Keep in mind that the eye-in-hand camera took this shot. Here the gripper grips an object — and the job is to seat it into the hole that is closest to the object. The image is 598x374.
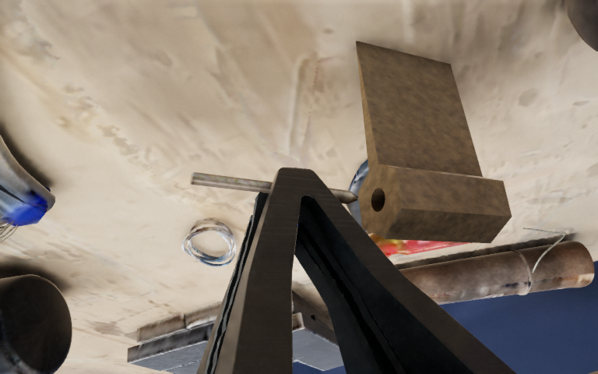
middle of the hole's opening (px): [377, 199]
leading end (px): [357, 198]
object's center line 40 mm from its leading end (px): [225, 182]
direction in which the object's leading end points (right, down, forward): [0.91, 0.12, 0.40]
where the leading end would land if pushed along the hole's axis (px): [383, 200]
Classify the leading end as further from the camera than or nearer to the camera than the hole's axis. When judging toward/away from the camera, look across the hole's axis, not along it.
nearer
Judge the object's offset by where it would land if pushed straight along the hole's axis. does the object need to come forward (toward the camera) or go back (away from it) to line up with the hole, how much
back, 3 mm
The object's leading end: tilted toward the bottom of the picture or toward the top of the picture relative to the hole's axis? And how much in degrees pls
down, 2°
